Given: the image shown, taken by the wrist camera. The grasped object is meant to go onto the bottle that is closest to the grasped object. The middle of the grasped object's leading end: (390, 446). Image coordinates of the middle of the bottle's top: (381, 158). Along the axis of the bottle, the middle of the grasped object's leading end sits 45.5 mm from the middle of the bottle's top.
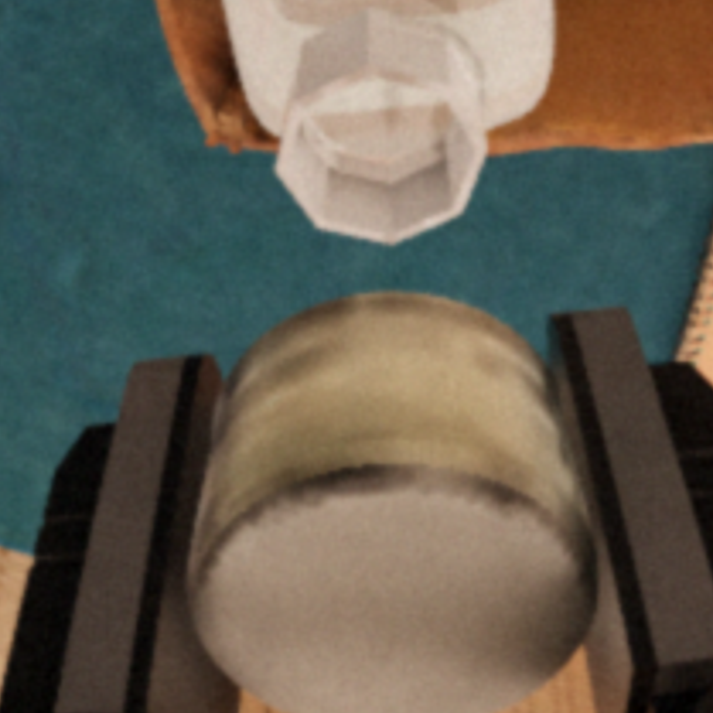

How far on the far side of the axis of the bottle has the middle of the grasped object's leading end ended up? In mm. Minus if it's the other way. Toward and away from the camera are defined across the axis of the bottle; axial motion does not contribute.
2

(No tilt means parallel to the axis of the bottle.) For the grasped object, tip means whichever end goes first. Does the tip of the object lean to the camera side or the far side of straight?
It leans to the far side, by 9.5°.

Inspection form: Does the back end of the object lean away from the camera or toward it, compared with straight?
The back end leans 9.5° toward the camera.
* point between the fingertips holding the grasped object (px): (391, 452)
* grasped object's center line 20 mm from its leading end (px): (394, 612)
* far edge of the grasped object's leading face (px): (393, 571)
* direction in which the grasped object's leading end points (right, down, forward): [-0.03, -0.61, 0.79]
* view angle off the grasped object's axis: 38.5°
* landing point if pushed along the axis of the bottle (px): (383, 175)
